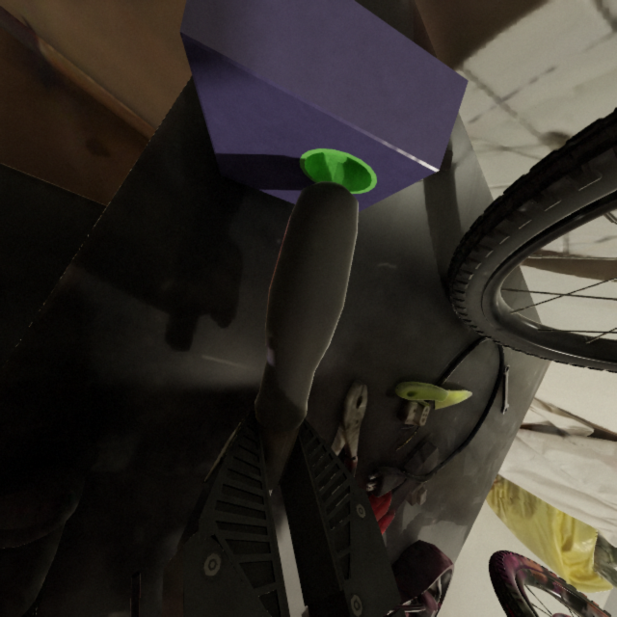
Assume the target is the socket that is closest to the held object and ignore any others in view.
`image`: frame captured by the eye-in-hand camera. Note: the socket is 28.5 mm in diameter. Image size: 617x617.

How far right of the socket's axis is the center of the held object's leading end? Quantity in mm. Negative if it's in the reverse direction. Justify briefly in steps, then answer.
Leading end at (333, 188), socket at (337, 174)
Gap along the axis ≈ 5.0 mm
Pushed straight in, it lands at (336, 176)
Its miss has a component of 0.3 px left
Scale that way ≈ 2.38 px/mm
Offset = 0.3 / 2.38 = 0.1 mm
So: -0.1
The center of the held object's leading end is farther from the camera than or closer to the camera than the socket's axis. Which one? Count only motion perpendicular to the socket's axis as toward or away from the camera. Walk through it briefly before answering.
Leading end at (333, 188), socket at (337, 174)
Gap along the axis ≈ 5.0 mm
Pushed straight in, it lands at (336, 176)
Its miss has a component of 2.6 px farther from the camera
Scale that way ≈ 1.16 px/mm
Offset = 2.6 / 1.16 = 2.2 mm
So: farther
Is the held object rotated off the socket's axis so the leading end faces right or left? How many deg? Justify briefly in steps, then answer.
Leading end at (333, 188)
50 mm back along its center line: (303, 301)
If it were straight, that would be at (300, 300)
The difference has a component of 2.7 px right
At about 2.24 px/mm, that's 2.7 / 2.24 = 1.2 mm
Its rear end leans asin(1.2 / 50) = 1° that way, so its leading end points left
So: 1 degree left
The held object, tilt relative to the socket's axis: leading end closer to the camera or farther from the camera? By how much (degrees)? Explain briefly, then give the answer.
If it were straight, the held object would be seen about 68° from end-on
It's seen about 68° from end-on
Its rear end leans 68 - 68 = 0°
So: 0 degrees
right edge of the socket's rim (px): (370, 184)
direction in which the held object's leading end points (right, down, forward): [0.26, -0.96, -0.09]
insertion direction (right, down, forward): [0.28, -0.96, -0.09]
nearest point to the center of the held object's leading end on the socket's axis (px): (334, 186)
